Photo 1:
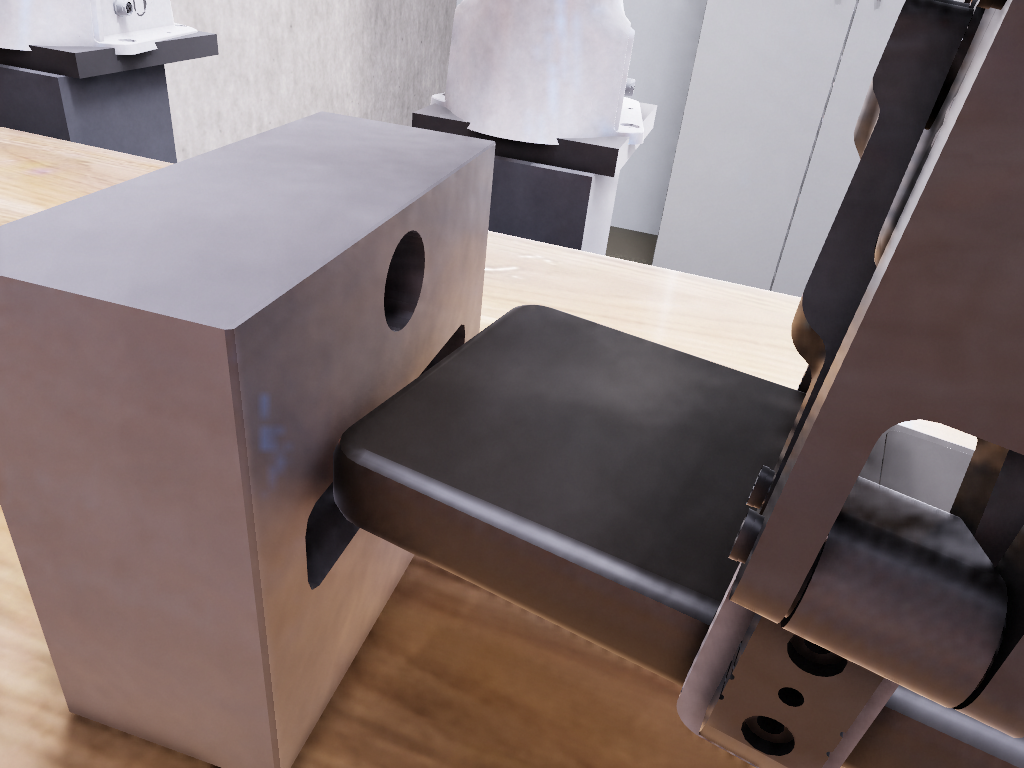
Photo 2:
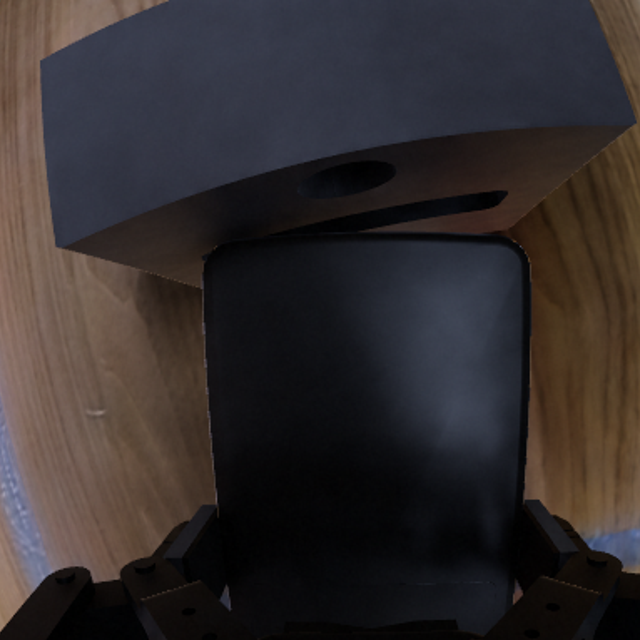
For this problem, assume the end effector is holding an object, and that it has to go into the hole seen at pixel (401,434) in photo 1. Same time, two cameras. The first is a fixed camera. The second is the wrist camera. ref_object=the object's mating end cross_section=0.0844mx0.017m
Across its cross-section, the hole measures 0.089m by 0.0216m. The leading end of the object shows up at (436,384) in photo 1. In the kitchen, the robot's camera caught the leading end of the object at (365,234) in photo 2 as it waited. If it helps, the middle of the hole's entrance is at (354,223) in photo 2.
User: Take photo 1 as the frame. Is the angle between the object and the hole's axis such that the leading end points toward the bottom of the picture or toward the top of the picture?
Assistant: Up
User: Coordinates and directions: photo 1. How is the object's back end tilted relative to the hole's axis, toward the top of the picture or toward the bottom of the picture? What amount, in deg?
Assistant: Down, 8°
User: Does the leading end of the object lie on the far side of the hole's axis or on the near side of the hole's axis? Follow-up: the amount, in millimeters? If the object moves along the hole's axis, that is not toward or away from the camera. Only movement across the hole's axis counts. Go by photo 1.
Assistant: Near side, 7.1 mm
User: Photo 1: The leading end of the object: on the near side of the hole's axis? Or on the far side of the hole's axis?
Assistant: Near side
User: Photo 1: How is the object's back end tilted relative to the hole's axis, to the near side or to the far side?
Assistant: Near side
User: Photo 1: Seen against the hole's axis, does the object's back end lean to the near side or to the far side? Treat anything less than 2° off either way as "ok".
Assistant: Near side
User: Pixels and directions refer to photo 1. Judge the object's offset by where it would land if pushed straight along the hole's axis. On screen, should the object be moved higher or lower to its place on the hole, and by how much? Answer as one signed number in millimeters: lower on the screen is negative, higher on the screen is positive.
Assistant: -13.2 mm
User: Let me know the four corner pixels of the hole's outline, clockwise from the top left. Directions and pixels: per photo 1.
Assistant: (466,318), (461,383), (309,600), (303,516)
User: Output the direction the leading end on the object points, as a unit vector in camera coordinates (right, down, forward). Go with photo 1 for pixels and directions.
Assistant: [-0.88, -0.34, 0.34]
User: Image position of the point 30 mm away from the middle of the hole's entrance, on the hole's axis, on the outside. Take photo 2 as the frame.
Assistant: (377,322)
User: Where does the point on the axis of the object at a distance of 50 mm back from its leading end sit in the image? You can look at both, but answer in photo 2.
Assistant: (369,424)
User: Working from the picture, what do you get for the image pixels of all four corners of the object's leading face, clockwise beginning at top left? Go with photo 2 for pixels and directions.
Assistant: (213,238), (518,233), (503,243), (228,248)
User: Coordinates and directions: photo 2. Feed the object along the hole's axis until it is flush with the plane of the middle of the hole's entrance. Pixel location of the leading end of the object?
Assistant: (359,208)
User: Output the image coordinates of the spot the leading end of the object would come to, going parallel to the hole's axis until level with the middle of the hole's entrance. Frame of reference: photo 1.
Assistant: (406,377)
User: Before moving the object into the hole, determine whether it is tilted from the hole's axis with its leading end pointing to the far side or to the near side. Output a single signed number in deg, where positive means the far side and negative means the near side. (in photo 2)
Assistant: -1
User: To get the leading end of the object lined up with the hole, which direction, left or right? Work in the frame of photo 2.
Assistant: Left
